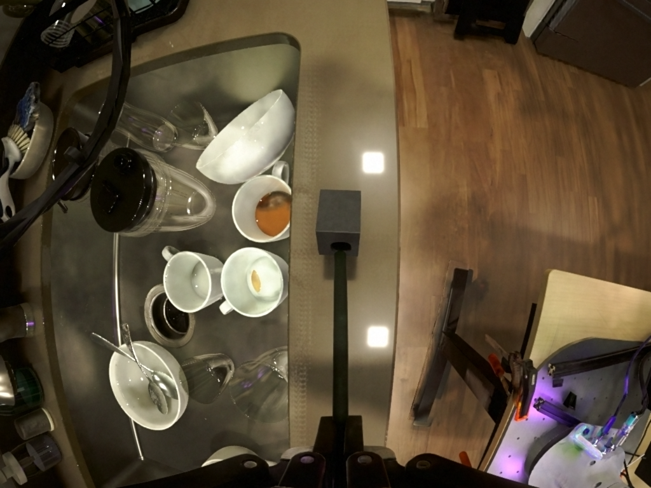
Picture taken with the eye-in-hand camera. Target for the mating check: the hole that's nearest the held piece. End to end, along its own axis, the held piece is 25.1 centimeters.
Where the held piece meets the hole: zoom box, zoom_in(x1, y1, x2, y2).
zoom_in(300, 200, 400, 300)
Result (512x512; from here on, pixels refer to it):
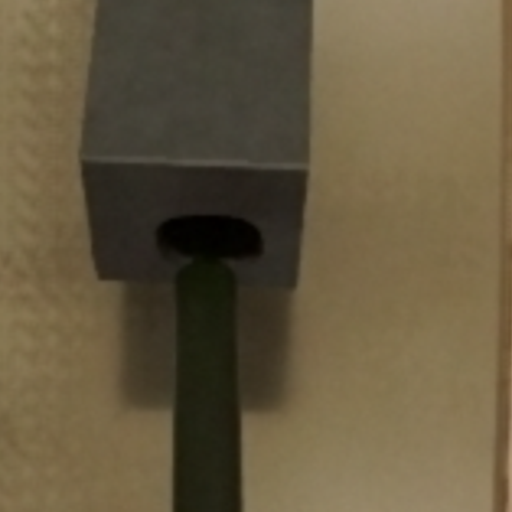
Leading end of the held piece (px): [205, 276]
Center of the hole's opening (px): [209, 243]
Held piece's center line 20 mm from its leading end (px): [207, 409]
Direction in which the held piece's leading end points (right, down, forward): [0.02, -0.73, 0.68]
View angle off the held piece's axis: 49°
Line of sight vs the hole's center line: 60°
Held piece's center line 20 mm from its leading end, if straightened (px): [196, 426]
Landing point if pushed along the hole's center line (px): [207, 255]
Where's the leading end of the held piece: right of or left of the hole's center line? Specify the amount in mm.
0 mm
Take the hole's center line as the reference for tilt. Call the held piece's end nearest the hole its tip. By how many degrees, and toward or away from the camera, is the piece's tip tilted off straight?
12 degrees, away from the camera.
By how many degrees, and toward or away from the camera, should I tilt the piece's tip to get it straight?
12 degrees, toward the camera.
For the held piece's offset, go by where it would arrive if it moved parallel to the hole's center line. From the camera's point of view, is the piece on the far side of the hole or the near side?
The far side
